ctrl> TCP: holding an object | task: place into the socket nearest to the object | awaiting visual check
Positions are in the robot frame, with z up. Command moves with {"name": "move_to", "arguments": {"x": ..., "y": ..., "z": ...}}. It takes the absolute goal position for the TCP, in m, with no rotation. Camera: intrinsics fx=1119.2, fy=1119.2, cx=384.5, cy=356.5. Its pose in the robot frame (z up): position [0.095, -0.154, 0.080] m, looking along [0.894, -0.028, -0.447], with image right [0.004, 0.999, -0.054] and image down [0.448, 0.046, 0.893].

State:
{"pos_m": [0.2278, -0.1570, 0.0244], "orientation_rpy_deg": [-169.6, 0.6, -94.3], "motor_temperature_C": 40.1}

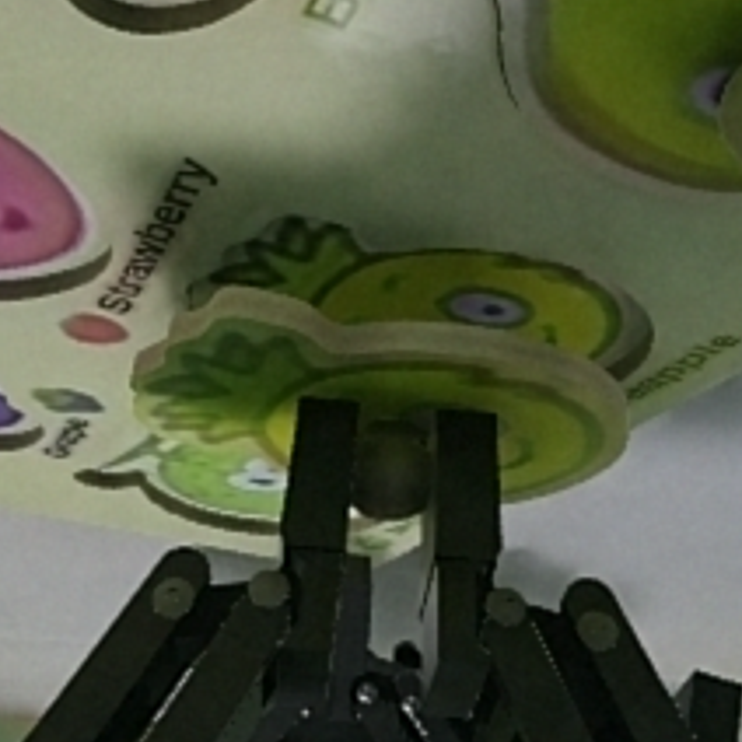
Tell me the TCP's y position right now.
-0.1570
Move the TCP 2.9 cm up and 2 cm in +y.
{"name": "move_to", "arguments": {"x": 0.2278, "y": -0.1370, "z": 0.0534}}
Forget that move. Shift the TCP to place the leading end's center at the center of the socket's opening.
{"name": "move_to", "arguments": {"x": 0.2334, "y": -0.1523, "z": 0.0115}}
